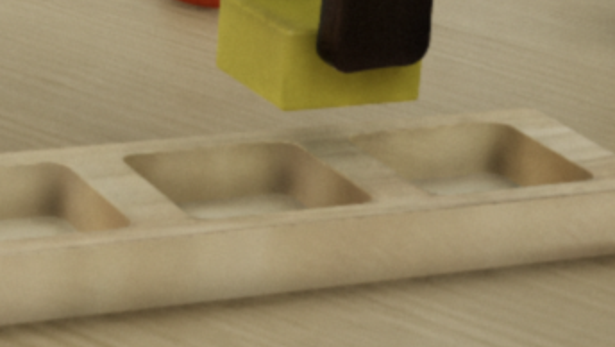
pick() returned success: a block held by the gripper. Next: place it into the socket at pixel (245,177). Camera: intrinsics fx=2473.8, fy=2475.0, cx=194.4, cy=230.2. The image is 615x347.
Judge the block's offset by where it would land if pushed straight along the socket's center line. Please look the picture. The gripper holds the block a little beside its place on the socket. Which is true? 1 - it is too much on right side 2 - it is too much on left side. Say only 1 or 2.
1
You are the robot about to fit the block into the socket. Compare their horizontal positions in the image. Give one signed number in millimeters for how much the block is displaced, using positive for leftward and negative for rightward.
-12.7 mm
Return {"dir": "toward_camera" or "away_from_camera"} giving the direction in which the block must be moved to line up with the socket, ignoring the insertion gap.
{"dir": "toward_camera"}
